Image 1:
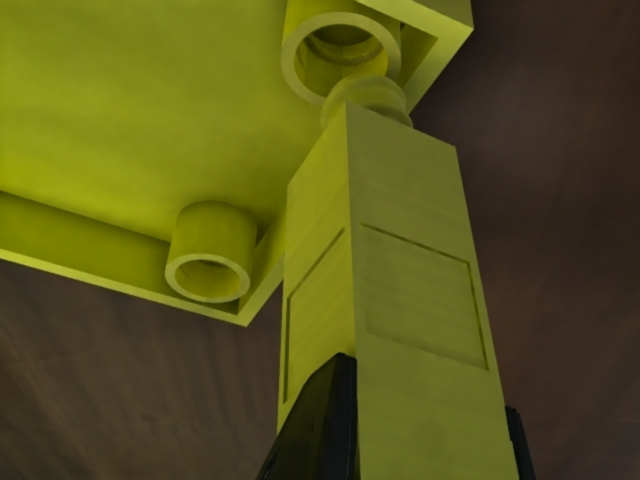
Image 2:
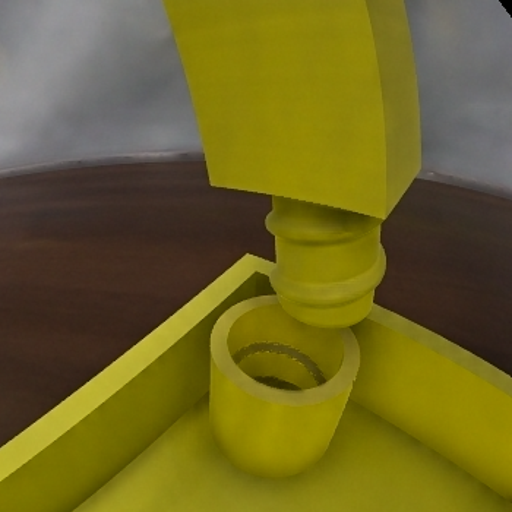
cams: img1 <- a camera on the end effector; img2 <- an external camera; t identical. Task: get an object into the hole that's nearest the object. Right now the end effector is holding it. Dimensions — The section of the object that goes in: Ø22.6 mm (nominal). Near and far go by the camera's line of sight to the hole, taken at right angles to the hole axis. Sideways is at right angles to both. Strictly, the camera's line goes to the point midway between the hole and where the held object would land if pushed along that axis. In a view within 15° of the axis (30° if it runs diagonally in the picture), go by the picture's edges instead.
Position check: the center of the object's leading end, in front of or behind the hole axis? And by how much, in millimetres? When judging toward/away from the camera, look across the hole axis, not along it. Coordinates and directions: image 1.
7 mm behind
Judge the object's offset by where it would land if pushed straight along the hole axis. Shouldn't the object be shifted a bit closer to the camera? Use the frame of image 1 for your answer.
Yes
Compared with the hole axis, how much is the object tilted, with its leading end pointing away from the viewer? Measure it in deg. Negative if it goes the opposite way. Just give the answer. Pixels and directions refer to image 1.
4
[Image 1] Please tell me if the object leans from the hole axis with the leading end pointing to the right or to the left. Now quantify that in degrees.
3° left
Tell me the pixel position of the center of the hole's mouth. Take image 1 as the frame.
[340, 63]
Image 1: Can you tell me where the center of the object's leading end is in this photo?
[365, 102]
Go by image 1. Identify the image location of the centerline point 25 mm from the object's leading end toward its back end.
[369, 165]
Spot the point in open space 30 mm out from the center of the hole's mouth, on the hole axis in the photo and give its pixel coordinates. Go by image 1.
[336, 143]
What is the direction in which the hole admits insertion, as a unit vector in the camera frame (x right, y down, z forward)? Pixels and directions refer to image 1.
[0.05, -0.78, 0.62]
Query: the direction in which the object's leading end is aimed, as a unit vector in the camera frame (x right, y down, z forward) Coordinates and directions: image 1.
[0.00, -0.74, 0.68]
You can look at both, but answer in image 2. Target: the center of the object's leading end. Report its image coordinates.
[324, 297]
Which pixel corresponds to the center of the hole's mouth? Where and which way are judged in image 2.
[286, 342]
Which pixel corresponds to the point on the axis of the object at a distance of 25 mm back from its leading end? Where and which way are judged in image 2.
[325, 174]
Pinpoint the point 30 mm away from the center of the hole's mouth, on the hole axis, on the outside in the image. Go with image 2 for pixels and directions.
[298, 200]
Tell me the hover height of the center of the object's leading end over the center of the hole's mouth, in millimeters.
7
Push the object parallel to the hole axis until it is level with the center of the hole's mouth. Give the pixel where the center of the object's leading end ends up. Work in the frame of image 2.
[319, 324]
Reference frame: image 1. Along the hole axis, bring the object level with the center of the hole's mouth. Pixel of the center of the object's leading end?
[365, 85]
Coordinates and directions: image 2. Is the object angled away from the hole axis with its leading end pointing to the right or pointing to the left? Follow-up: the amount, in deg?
4° right
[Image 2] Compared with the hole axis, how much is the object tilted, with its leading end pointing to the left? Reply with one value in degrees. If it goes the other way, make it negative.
-4
